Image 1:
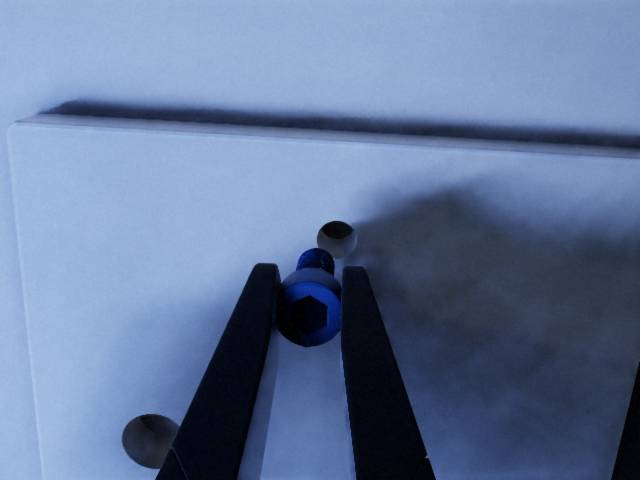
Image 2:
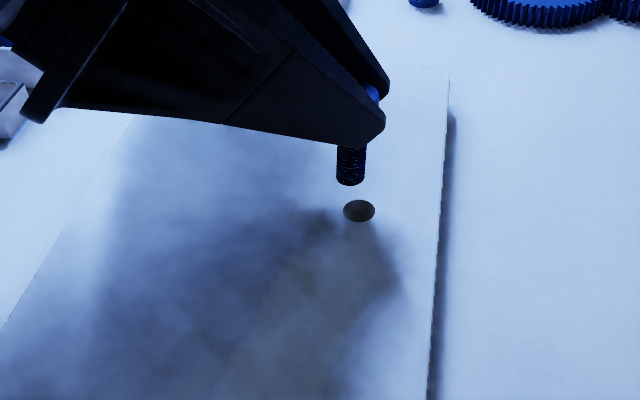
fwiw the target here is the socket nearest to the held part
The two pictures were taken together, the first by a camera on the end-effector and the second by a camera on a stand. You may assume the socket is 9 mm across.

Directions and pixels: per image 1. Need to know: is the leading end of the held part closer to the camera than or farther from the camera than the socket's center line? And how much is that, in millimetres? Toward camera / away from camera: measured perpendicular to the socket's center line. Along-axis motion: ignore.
3.1 mm farther
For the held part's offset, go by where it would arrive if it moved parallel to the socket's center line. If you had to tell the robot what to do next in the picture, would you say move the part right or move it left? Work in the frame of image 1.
I'd say move it right.
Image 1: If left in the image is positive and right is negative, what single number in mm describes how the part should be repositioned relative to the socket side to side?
-4.2 mm
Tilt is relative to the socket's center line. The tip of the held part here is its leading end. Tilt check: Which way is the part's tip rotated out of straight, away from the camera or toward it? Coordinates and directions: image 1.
The tip is rotated 3° away from the camera.
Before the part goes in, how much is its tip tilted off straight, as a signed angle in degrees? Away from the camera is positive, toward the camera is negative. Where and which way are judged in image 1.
+3°
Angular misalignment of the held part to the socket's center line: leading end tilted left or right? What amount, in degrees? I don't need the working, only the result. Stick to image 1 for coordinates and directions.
1 degree right
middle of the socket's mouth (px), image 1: (336, 240)
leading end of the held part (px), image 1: (316, 264)
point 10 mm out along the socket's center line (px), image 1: (336, 255)
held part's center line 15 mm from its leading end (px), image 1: (312, 288)
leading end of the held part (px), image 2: (350, 177)
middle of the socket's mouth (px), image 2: (359, 210)
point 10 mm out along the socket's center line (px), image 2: (359, 184)
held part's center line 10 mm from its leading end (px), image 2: (351, 149)
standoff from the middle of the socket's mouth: 8.6 mm
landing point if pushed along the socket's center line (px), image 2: (350, 199)
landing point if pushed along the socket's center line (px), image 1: (317, 251)
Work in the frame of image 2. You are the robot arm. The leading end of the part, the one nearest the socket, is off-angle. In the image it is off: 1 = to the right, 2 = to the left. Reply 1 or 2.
2
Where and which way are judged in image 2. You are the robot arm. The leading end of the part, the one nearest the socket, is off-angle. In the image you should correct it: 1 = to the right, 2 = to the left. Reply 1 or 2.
1
